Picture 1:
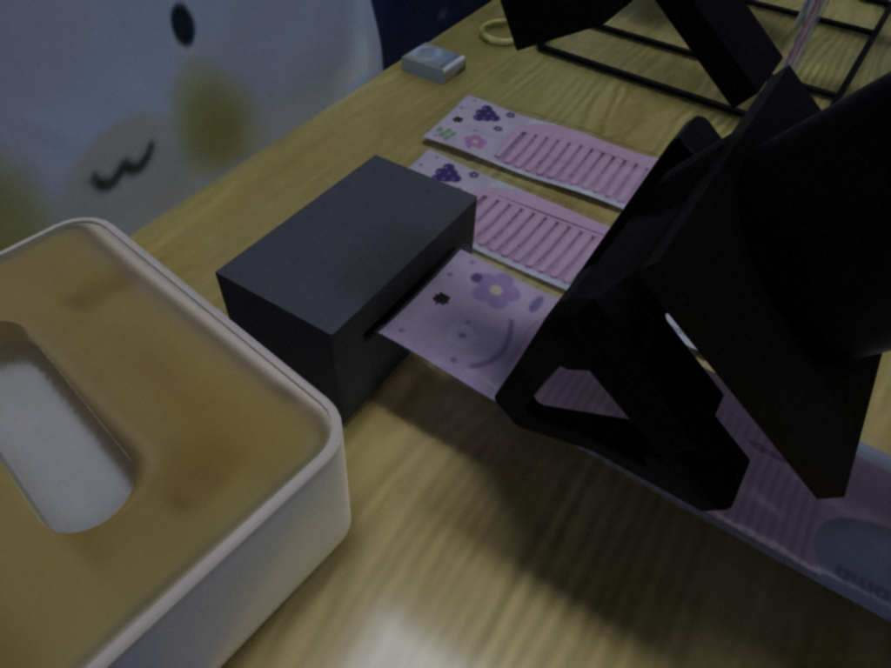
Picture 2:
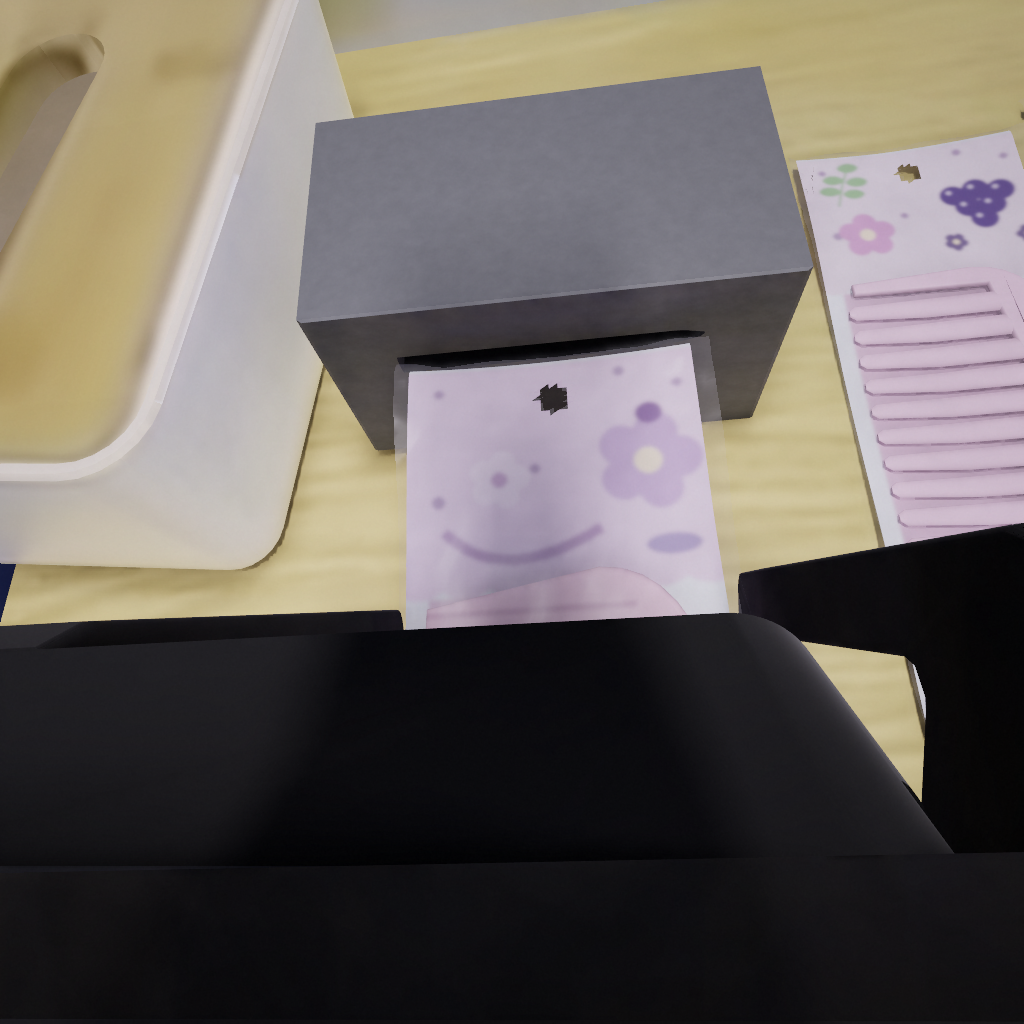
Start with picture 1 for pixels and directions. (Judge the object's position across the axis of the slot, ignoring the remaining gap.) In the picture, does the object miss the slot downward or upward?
It misses upward in the picture.
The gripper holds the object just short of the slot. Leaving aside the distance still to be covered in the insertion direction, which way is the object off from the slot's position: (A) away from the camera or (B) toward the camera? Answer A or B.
B
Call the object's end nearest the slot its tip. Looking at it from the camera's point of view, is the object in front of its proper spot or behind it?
front
